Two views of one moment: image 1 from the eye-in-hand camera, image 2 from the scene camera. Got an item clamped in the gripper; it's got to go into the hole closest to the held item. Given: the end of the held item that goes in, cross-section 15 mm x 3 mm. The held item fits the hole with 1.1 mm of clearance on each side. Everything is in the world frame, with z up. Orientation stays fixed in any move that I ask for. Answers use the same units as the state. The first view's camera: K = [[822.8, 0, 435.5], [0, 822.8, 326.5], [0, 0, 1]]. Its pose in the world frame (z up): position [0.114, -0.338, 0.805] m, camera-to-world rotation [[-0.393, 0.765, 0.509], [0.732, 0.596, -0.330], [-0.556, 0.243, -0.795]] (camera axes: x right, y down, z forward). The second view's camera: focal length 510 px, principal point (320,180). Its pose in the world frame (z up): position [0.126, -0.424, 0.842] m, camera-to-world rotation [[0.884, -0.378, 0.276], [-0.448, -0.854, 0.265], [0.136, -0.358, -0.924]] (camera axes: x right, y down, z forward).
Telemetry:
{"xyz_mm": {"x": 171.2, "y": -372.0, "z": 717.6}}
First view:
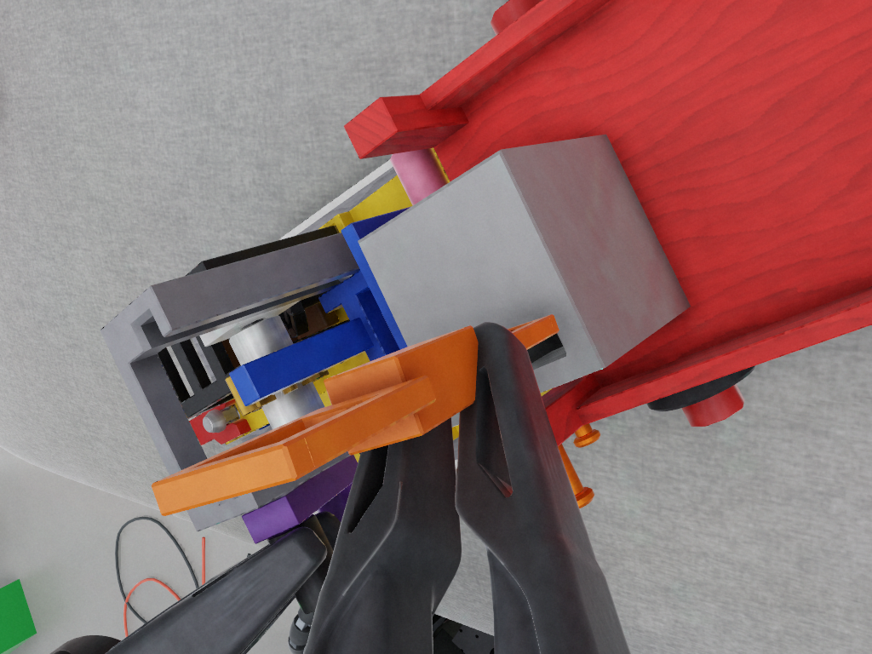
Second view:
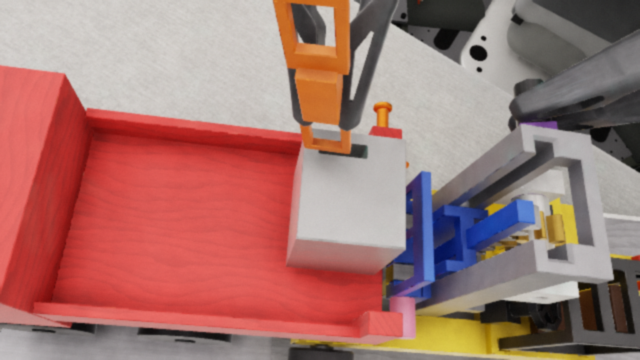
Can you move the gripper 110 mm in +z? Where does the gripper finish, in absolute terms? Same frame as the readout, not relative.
{"x": 171.2, "y": -372.0, "z": 827.6}
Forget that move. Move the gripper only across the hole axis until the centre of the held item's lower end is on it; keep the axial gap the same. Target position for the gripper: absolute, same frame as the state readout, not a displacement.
{"x": 179.1, "y": -371.6, "z": 717.6}
